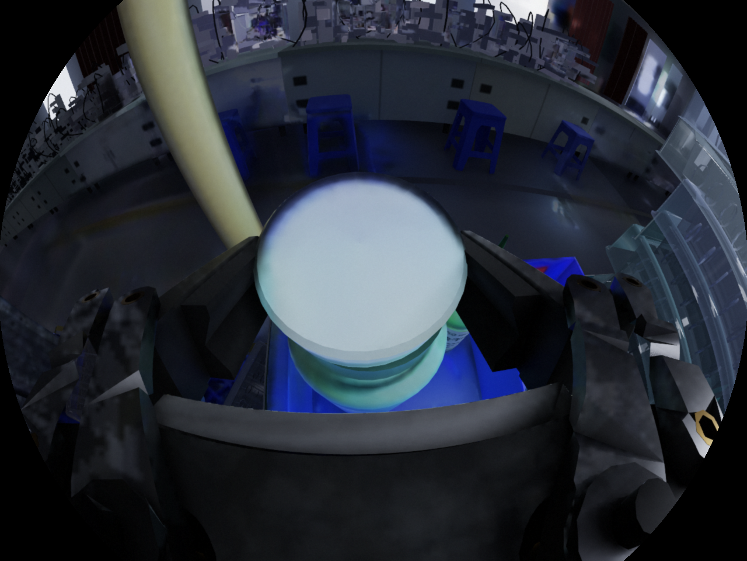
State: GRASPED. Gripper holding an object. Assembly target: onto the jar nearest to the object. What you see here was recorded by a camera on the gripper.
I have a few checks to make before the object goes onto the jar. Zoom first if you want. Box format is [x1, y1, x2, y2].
[170, 160, 520, 510]
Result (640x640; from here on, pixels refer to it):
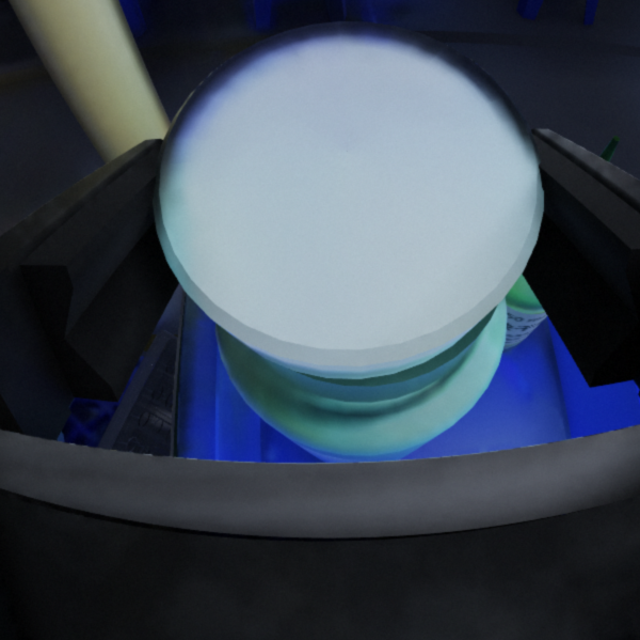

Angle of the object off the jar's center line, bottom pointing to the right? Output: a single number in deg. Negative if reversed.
0

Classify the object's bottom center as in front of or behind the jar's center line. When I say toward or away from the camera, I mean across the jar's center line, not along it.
behind

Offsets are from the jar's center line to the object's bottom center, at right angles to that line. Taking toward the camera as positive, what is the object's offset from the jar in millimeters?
-4 mm

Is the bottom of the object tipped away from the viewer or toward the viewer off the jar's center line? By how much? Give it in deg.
7 deg away

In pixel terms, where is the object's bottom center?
(348, 206)

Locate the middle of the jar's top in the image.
(362, 237)

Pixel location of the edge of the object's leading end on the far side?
(348, 79)

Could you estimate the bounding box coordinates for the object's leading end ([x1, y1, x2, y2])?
[185, 79, 514, 378]

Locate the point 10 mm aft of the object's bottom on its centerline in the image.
(348, 181)

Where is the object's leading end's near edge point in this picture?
(350, 379)

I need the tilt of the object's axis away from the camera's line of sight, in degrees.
27

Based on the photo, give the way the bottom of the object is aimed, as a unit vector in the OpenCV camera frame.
[-0.03, 0.42, 0.91]

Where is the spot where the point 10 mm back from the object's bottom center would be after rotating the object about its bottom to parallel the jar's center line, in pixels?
(347, 175)

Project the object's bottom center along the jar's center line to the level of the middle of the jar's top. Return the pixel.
(349, 221)

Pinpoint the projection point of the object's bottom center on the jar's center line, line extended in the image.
(362, 222)

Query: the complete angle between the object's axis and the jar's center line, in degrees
7
